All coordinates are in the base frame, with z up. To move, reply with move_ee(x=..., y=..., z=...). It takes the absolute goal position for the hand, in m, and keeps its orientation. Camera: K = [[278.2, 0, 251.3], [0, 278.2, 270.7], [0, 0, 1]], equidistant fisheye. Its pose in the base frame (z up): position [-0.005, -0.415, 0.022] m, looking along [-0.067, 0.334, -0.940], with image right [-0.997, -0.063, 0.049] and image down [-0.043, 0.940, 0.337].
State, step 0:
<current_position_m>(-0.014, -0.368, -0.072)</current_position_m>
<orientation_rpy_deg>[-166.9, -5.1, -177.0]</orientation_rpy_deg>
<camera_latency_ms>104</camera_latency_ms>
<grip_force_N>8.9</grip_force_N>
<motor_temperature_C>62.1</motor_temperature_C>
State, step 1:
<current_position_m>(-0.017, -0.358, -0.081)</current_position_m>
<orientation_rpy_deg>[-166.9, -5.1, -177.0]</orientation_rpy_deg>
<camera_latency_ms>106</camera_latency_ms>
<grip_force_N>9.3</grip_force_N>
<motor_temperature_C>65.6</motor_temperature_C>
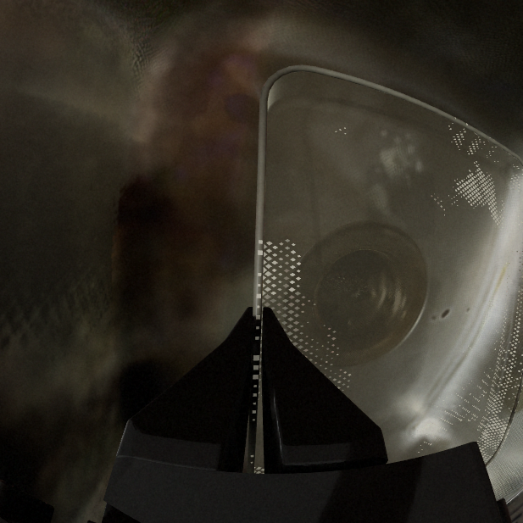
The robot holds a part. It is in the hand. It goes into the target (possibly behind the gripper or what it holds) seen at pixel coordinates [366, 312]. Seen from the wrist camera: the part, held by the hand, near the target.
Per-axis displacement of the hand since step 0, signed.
(-0.003, 0.010, -0.009)
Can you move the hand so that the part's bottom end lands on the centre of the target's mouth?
move_ee(x=0.005, y=-0.347, z=-0.131)
